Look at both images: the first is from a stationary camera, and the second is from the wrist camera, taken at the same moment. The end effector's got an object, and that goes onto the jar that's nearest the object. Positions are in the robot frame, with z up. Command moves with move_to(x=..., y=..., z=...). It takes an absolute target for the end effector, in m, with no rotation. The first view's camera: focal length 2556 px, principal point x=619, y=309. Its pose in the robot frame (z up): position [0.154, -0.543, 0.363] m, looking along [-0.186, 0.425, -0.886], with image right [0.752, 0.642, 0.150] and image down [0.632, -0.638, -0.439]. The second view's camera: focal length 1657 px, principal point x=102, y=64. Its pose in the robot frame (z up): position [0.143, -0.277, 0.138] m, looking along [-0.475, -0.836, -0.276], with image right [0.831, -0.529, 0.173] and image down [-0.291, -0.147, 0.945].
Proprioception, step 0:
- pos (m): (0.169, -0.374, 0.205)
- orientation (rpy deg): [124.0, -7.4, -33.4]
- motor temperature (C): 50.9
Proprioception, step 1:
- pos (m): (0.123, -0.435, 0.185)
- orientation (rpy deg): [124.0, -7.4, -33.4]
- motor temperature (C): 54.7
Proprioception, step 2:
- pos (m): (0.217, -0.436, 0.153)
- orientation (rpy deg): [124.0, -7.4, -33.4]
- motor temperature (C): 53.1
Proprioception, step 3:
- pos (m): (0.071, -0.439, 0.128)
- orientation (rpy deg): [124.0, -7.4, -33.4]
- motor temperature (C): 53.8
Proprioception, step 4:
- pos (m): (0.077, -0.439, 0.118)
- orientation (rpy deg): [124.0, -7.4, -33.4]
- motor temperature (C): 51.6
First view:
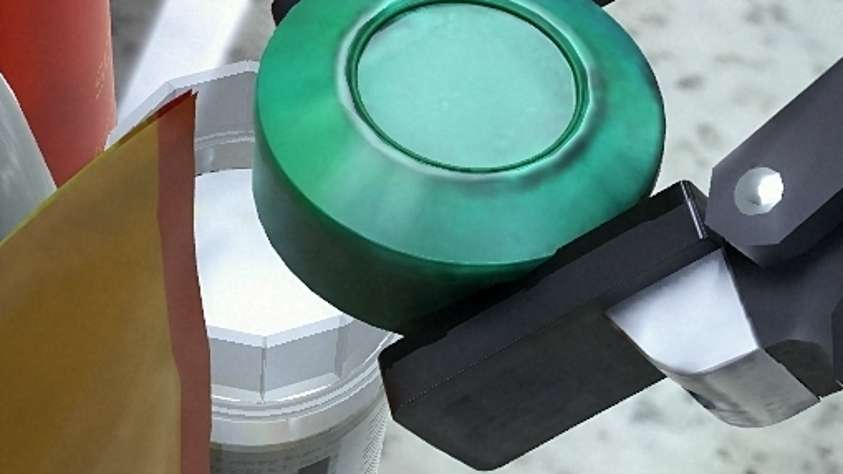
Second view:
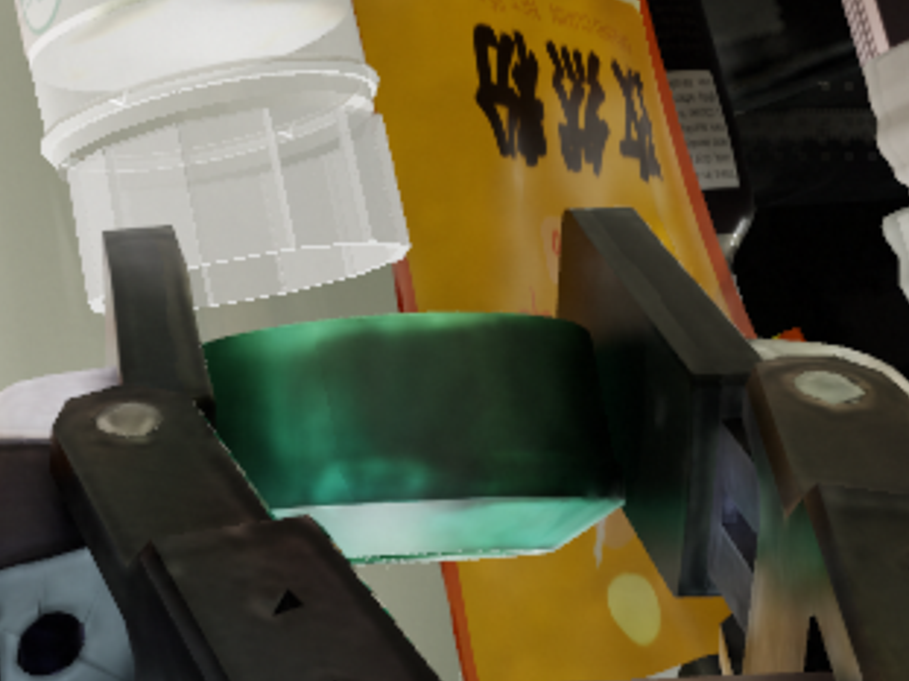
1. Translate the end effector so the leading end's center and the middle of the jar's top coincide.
move_to(x=0.060, y=-0.449, z=0.107)
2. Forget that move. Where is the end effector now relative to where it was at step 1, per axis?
(-0.046, -0.004, -0.067)
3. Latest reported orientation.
[124.0, -7.4, -33.4]
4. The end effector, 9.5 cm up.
move_to(x=0.077, y=-0.439, z=0.213)
